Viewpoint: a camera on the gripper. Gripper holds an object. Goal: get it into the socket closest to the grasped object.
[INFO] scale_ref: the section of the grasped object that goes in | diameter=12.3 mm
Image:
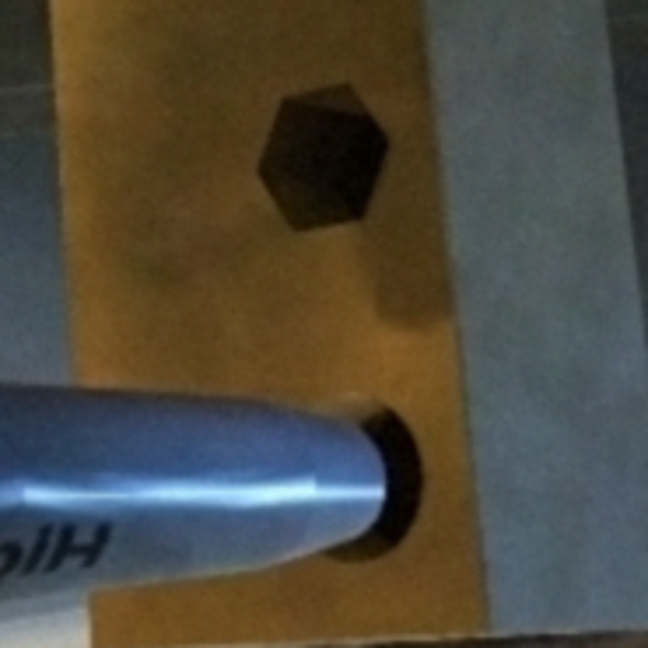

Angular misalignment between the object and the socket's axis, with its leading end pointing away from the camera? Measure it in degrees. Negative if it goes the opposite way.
2

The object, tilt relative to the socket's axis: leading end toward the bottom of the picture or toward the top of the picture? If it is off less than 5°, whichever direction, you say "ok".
ok

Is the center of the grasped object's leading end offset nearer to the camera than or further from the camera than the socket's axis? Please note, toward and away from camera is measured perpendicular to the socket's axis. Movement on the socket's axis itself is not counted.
Nearer

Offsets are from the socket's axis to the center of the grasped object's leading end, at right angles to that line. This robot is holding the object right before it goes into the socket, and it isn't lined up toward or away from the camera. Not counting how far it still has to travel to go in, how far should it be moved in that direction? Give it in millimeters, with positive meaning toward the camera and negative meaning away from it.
-7.2 mm

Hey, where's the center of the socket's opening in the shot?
(350, 477)

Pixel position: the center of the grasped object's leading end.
(335, 480)

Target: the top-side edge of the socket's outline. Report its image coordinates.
(351, 393)

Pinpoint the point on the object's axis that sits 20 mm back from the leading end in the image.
(177, 485)

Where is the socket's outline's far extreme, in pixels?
(281, 474)

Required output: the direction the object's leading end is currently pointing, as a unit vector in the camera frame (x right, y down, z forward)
[0.69, 0.10, 0.72]

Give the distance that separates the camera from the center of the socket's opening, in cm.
19.7 cm

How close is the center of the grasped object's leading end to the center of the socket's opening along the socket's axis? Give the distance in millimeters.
12.6 mm

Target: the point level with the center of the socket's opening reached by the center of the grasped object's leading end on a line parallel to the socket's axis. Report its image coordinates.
(426, 484)
